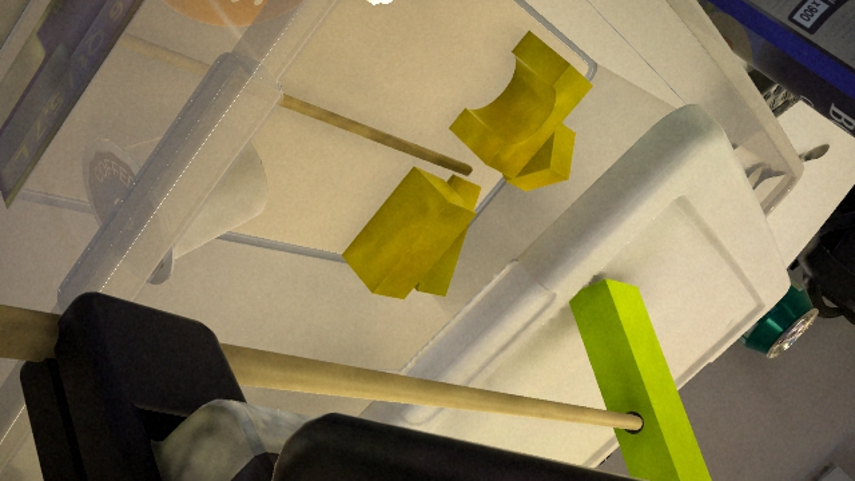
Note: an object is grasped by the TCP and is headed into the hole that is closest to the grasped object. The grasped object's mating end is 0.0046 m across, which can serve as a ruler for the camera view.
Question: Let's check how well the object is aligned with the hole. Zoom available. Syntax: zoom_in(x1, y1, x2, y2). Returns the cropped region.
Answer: zoom_in(580, 341, 720, 481)
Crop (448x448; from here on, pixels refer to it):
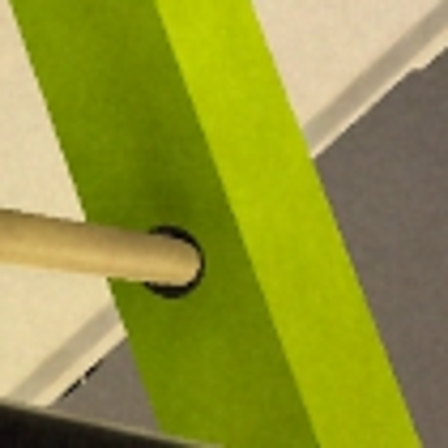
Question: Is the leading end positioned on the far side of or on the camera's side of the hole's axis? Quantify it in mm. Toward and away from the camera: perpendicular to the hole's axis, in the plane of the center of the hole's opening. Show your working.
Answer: Leading end at x=182, y=262, hole at x=169, y=261
Gap along the axis ≈ 2.8 mm
Pushed straight in, it lands at x=192, y=261
Its miss has a component of 22.7 px towards the camera
Scale that way ≈ 9.67 px/mm
Offset = 22.7 / 9.67 = 2.3 mm
Final answer: Camera's side, 2.3 mm
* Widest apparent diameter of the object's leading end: 44 px
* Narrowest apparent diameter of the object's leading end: 41 px
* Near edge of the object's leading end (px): x=203, y=259
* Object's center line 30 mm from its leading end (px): x=63, y=245
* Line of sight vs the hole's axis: 19°
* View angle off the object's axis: 20°
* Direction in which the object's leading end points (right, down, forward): [0.56, 0.23, 0.80]
